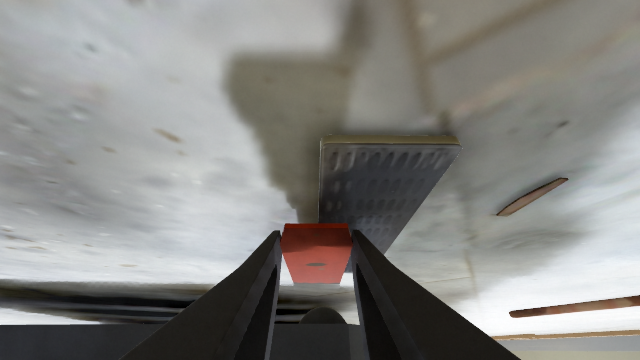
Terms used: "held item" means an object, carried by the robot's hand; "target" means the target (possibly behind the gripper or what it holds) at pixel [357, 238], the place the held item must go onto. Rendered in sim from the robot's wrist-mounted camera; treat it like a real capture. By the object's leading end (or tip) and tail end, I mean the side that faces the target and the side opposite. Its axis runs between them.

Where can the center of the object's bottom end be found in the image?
(316,261)
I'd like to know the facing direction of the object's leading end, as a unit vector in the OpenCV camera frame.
[0.00, -0.82, 0.58]
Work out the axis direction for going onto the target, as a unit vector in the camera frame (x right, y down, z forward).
[-0.01, -0.81, 0.59]
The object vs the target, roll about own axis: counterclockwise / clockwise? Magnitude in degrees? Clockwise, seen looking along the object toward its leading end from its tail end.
counterclockwise, 1 deg
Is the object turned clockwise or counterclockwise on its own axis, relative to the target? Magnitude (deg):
counterclockwise, 1 deg
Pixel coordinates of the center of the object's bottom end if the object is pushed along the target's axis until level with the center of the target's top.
(316,235)
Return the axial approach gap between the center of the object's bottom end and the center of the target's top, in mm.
16 mm
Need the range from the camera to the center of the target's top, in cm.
15.4 cm
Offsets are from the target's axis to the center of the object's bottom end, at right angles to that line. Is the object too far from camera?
No
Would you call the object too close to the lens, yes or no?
Yes
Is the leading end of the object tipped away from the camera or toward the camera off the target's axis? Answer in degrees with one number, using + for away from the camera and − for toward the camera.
0
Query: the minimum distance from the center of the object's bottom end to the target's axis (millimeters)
26 mm
